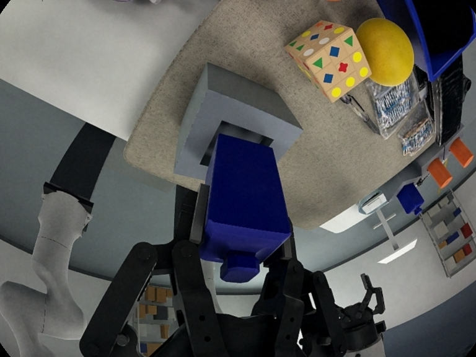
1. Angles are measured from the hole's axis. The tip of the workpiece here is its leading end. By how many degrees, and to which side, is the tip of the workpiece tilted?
7° to the right
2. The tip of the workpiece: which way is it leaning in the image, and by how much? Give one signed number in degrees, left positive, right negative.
-7°
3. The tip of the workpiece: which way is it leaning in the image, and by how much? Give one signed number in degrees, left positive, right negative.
-7°
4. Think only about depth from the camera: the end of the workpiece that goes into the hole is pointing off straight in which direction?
Away from the camera
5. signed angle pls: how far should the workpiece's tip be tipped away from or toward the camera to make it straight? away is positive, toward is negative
-6°
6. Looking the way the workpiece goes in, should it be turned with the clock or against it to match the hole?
With it
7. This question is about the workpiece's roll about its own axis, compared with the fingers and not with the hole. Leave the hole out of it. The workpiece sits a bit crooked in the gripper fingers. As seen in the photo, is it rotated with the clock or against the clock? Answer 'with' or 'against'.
against
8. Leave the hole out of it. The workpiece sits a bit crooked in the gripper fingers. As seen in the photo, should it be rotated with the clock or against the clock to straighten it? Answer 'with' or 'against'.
with
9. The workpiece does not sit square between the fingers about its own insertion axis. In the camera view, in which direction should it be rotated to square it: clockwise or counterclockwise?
Clockwise
